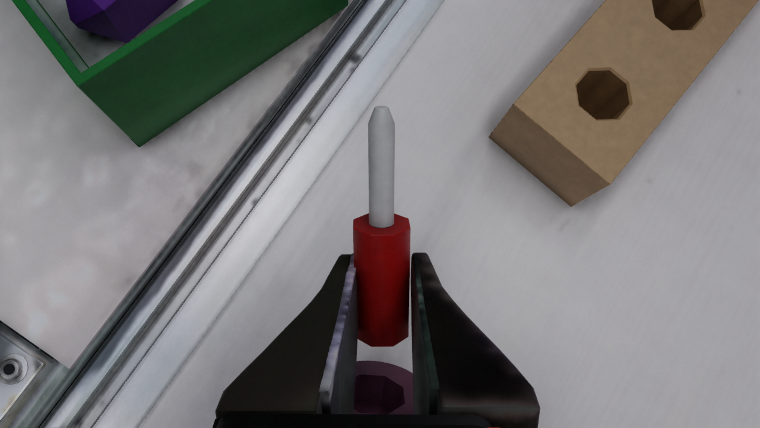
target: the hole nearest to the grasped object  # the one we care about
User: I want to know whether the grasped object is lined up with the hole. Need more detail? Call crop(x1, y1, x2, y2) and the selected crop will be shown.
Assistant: crop(160, 18, 570, 428)
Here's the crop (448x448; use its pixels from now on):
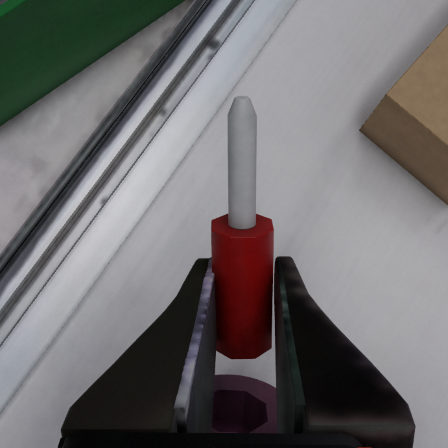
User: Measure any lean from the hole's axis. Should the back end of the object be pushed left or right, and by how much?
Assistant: Right, 5°
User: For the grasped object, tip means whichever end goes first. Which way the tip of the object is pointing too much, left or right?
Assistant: It points too much to the right.
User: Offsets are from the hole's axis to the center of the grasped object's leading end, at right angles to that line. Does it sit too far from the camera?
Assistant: No.
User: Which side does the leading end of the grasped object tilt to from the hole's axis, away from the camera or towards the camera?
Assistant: away
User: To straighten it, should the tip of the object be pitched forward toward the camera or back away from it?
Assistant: The tip should be pitched forward toward the camera.
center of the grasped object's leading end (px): x=242, y=342
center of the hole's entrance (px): x=232, y=410
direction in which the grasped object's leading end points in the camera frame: [0.00, 0.92, 0.38]
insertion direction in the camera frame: [-0.09, 0.94, 0.32]
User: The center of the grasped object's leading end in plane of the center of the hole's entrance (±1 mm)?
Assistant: no
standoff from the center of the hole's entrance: 28.0 mm
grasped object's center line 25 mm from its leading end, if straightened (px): x=249, y=270
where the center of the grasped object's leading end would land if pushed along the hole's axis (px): x=234, y=417
